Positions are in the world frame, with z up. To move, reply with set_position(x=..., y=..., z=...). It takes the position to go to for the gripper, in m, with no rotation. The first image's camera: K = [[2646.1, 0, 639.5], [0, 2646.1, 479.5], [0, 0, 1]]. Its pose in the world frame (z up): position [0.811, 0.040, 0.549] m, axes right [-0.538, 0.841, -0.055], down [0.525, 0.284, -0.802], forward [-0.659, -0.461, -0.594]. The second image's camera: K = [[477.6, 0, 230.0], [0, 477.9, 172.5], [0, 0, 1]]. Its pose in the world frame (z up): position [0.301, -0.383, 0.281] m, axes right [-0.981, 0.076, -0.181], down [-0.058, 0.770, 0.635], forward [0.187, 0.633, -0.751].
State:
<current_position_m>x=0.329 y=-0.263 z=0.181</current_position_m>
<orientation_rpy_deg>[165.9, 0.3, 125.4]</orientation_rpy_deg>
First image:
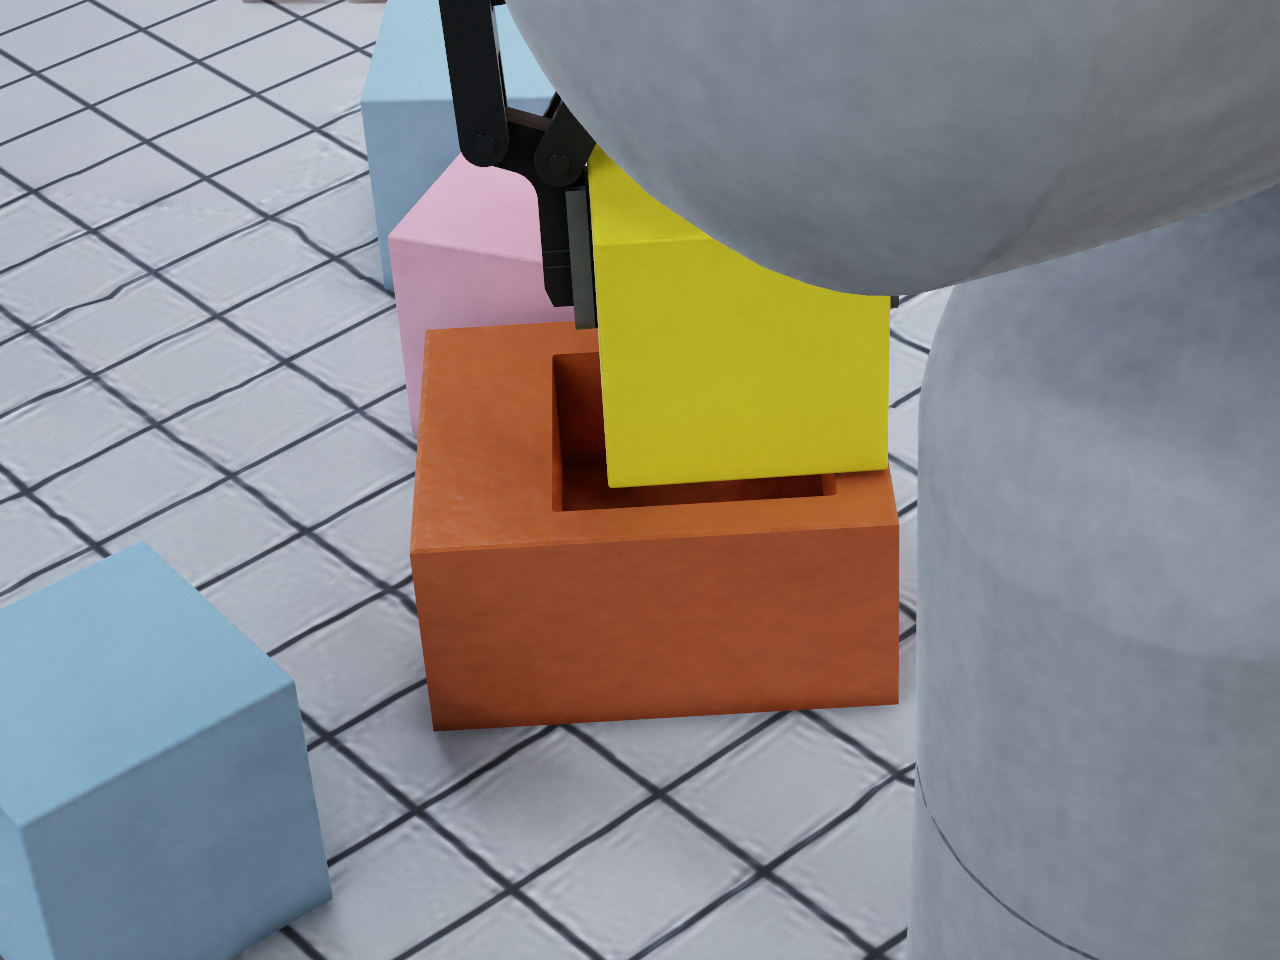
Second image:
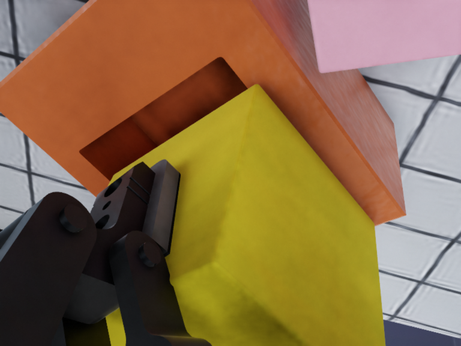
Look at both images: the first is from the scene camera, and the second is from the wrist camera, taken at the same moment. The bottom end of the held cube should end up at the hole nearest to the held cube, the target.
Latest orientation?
[165.9, 0.3, 125.4]
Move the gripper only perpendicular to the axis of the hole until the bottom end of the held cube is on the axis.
set_position(x=0.341, y=-0.271, z=0.181)
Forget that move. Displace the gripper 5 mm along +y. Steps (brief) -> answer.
Now at x=0.329 y=-0.263 z=0.181
Move by x=0.000 y=0.005 z=0.000
x: 0.329 + 0.000 = 0.329
y: -0.263 + 0.005 = -0.258
z: 0.181 + 0.000 = 0.181
So: set_position(x=0.329, y=-0.258, z=0.181)
